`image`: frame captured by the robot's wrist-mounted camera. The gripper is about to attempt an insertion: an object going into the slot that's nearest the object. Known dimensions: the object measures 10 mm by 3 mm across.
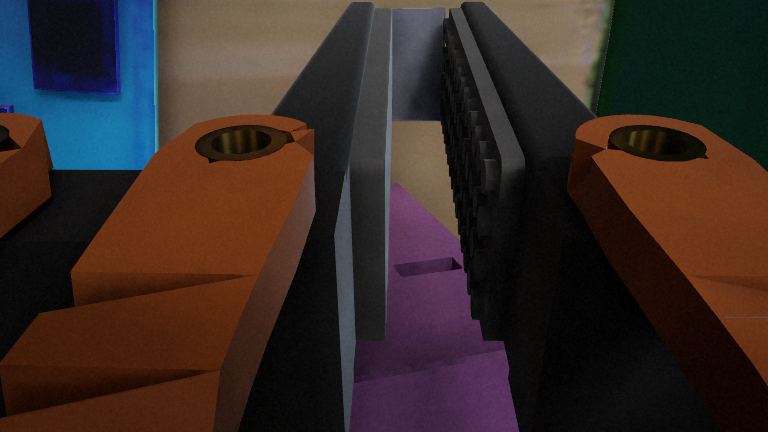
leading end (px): x=416, y=121
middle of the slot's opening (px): x=427, y=266
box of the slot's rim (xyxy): [392, 256, 463, 277]
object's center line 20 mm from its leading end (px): x=417, y=9
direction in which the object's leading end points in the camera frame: [0.00, 0.99, 0.16]
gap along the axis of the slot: 30.3 mm
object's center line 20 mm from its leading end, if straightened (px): x=415, y=7
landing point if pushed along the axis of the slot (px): x=416, y=269
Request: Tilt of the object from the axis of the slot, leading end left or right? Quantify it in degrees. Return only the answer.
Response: left, 0.7 deg
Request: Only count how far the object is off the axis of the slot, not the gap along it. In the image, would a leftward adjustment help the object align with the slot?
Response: No
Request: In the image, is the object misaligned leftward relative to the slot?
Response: Yes
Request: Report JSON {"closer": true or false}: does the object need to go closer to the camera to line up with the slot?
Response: {"closer": false}
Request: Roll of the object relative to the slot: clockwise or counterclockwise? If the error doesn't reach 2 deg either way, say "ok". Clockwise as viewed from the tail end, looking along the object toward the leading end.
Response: clockwise
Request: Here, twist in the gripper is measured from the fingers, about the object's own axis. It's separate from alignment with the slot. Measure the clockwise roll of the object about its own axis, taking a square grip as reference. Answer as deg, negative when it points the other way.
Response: 8.6
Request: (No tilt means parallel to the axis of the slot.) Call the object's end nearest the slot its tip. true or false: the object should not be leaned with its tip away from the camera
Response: false
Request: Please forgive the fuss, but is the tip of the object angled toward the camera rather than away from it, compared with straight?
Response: Yes
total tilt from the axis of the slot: 10.5 deg
